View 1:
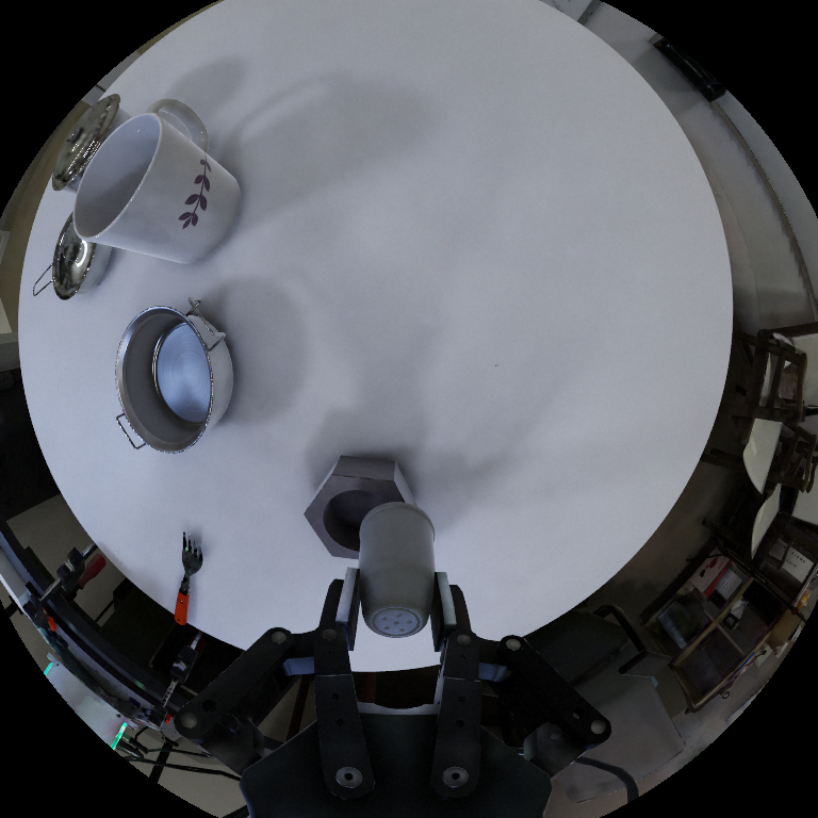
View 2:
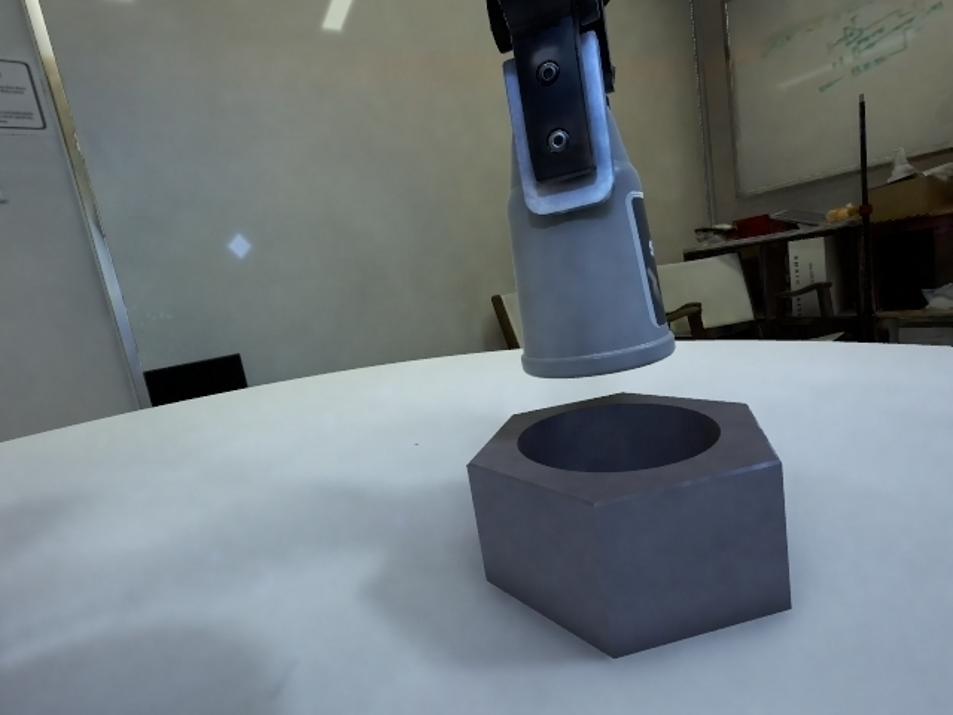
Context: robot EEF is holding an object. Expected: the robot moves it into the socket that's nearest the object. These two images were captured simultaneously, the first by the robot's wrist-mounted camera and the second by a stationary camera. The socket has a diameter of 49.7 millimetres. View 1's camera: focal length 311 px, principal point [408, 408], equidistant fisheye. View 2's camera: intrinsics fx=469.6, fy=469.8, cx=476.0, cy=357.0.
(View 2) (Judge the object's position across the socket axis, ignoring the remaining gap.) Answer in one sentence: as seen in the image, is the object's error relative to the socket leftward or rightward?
Its error is leftward.

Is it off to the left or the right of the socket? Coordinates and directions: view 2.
left

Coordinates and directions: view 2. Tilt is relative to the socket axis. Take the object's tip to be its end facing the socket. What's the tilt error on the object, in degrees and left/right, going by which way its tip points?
2° right

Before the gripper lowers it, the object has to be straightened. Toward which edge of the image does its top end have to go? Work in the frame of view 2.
Right

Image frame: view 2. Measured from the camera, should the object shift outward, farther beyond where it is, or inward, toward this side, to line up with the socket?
Inward

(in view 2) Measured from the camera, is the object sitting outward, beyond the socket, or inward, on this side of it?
Outward

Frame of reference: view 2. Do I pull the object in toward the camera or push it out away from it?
Pull it in toward the camera, 24.6 mm.
